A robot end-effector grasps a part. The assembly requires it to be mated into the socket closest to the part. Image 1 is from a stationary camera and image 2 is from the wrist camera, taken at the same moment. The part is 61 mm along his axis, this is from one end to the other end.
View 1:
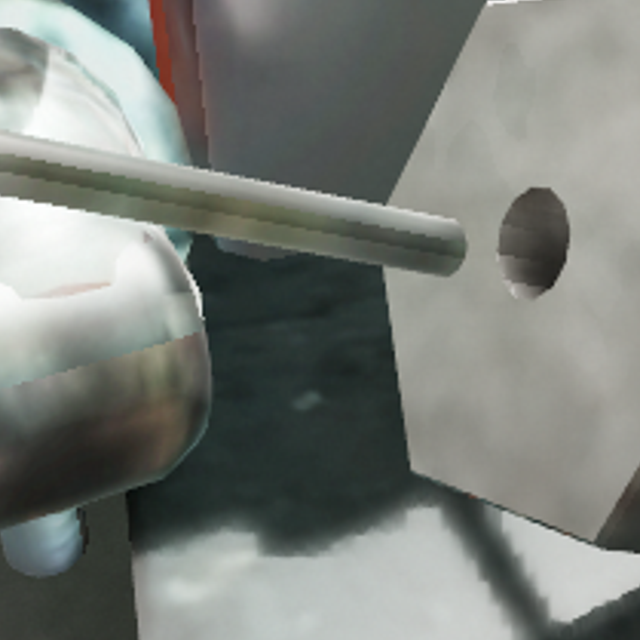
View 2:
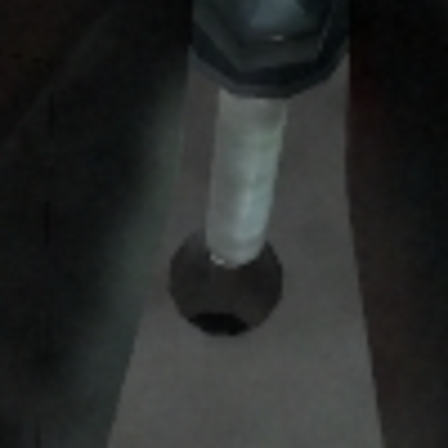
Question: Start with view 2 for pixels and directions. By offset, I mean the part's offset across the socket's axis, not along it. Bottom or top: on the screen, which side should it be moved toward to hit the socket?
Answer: bottom
